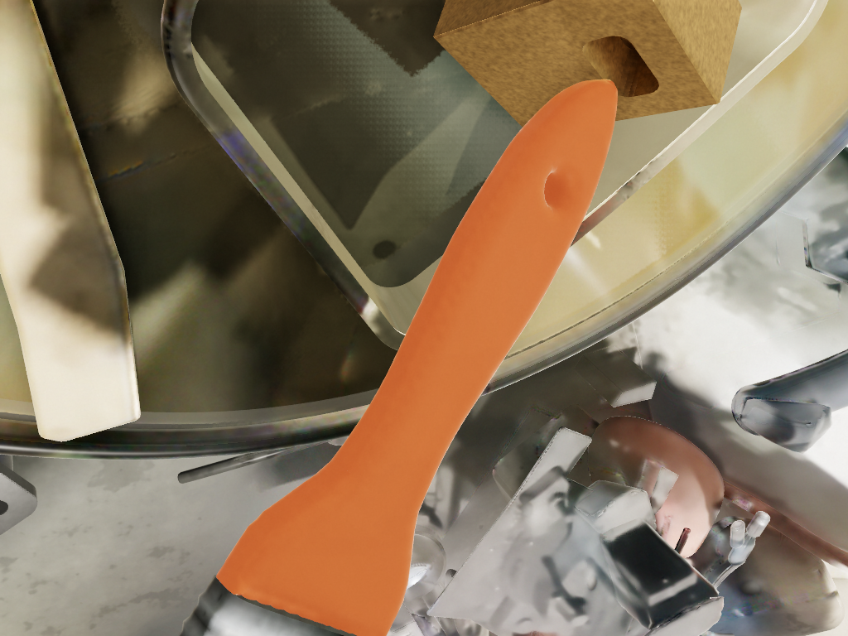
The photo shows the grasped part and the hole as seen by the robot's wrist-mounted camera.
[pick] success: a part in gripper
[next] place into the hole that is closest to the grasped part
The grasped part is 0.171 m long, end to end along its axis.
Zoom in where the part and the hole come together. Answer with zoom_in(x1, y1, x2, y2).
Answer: zoom_in(410, 0, 840, 430)
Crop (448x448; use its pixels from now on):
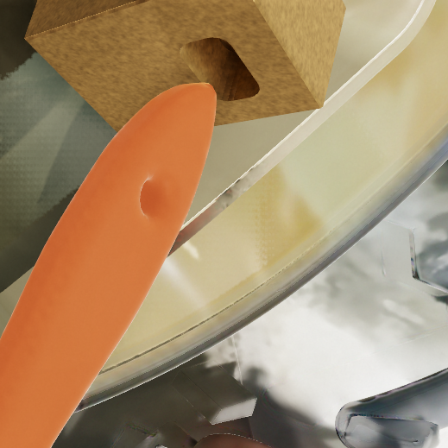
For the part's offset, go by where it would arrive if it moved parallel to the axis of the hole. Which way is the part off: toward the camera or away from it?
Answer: Away from the camera, 2.4 mm.
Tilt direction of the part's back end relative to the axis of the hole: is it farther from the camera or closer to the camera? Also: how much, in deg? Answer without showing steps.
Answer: closer, 2°
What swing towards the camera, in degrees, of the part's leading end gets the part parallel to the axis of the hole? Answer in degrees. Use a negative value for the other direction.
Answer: 2
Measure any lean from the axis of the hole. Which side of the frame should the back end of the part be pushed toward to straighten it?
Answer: Right
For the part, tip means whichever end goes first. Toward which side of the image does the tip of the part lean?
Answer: Right
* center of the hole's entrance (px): (220, 71)
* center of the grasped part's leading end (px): (201, 87)
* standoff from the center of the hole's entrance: 2.6 mm
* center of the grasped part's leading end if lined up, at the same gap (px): (216, 83)
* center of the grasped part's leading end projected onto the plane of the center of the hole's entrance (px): (204, 76)
